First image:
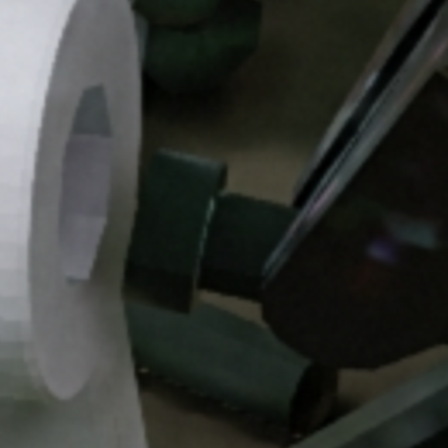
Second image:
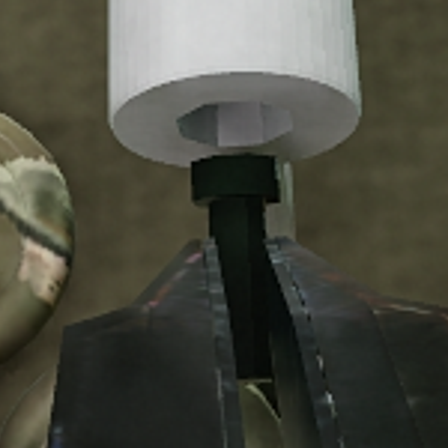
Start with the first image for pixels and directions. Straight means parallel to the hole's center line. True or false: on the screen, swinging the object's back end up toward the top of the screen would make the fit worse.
False
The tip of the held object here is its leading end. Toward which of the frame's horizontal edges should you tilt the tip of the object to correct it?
Toward the bottom edge
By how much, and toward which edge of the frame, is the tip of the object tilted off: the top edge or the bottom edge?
7° toward the top edge
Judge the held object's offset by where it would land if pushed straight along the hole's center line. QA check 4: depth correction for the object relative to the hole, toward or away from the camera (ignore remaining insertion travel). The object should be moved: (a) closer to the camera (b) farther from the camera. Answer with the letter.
a
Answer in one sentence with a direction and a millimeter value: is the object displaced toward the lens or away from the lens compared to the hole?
It is displaced 1.7 mm away from the lens.
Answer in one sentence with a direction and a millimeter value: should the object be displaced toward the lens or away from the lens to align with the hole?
It should be displaced 1.7 mm toward the lens.
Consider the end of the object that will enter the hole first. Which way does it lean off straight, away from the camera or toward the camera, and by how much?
Toward the camera, 8°
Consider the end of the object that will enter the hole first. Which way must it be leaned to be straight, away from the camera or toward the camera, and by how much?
Away from the camera, 8°
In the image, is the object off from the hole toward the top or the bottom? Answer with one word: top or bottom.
bottom
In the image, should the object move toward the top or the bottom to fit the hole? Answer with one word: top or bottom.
top
